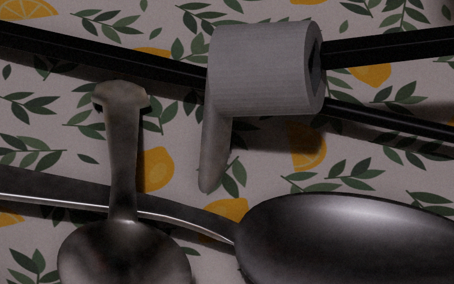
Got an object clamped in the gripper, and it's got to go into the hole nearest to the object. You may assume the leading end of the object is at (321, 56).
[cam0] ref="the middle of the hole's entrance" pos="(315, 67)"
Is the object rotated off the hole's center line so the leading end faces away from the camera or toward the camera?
toward

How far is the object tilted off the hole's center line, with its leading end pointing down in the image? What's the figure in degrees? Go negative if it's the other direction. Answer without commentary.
4

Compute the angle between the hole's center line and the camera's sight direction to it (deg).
76

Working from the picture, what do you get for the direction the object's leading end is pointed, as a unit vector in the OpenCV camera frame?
[-0.97, 0.11, 0.23]

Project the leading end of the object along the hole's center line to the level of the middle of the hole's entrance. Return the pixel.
(315, 56)

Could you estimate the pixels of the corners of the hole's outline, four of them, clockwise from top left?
(316, 38), (322, 70), (314, 96), (307, 63)

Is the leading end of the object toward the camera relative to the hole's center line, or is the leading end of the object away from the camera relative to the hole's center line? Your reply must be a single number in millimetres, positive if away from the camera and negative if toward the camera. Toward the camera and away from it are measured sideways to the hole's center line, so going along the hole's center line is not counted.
1

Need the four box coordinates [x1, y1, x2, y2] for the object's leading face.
[318, 40, 323, 72]

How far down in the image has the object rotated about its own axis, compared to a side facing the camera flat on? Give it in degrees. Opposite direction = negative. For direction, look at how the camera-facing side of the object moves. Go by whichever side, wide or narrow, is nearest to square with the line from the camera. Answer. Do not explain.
27

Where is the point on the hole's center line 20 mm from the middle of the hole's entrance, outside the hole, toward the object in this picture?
(396, 63)
